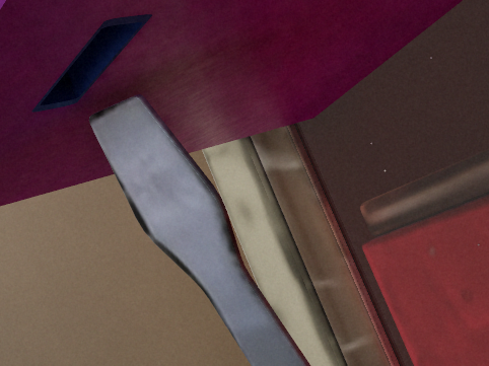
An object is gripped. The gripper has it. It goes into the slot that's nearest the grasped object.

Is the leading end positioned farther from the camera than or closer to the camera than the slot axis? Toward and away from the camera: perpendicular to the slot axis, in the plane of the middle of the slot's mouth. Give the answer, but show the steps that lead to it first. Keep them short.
Leading end at (109, 102), slot at (89, 65)
Gap along the axis ≈ 1.8 mm
Pushed straight in, it lands at (104, 90)
Its miss has a component of 28.6 px farther from the camera
Scale that way ≈ 2.87 px/mm
Offset = 28.6 / 2.87 = 10.0 mm
Answer: farther

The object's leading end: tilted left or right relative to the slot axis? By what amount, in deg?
left, 7 degrees

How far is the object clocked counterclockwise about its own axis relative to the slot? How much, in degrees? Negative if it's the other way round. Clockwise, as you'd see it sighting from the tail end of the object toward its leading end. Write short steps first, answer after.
Across its leading end, its midline runs from (87, 117) to (133, 85)
Matched to the slot, that would run from (89, 116) to (131, 87)
So it's rolled about 6° clockwise
Answer: -6

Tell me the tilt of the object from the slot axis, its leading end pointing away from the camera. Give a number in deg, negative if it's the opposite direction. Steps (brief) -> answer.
If it were straight, the object would be seen about 72° from end-on
It's seen about 88° from end-on
Its tail end leans 88 - 72 = 16° farther from the camera, so its leading end points closer to the camera
Answer: -16

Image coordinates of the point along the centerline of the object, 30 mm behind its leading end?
(240, 302)

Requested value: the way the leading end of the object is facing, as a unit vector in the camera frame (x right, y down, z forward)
[-0.55, -0.84, 0.00]

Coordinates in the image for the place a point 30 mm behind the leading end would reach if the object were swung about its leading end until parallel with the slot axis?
(217, 324)

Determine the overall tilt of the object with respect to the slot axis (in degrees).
18 degrees
